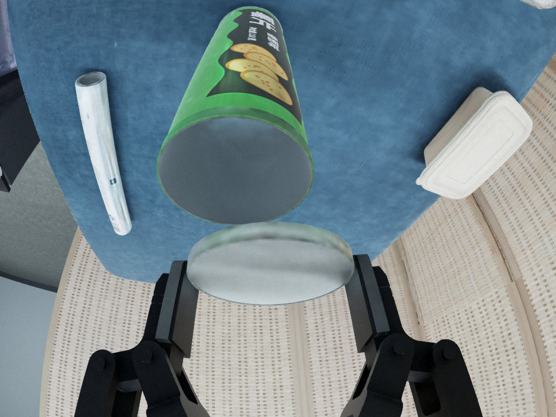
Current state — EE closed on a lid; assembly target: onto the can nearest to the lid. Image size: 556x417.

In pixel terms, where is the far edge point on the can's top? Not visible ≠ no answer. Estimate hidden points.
(237, 226)
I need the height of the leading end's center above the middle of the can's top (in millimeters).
29.4
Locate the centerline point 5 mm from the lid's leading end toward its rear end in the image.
(270, 278)
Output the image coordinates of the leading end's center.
(270, 267)
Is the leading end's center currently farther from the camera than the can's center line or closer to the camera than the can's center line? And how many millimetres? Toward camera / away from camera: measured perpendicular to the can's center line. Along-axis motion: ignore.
21.2 mm farther
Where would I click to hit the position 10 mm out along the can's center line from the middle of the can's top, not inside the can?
(233, 200)
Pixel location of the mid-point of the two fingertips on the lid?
(270, 270)
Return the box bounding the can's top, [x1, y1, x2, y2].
[156, 114, 314, 226]
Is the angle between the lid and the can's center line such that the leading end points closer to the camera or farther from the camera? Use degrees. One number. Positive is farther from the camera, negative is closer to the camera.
0
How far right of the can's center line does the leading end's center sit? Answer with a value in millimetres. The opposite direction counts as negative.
+15.5
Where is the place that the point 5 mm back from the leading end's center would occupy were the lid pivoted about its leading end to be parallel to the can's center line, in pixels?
(270, 278)
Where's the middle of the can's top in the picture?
(234, 181)
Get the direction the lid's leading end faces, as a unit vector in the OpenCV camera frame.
[-0.04, -0.80, 0.60]
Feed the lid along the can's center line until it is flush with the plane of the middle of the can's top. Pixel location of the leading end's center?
(268, 211)
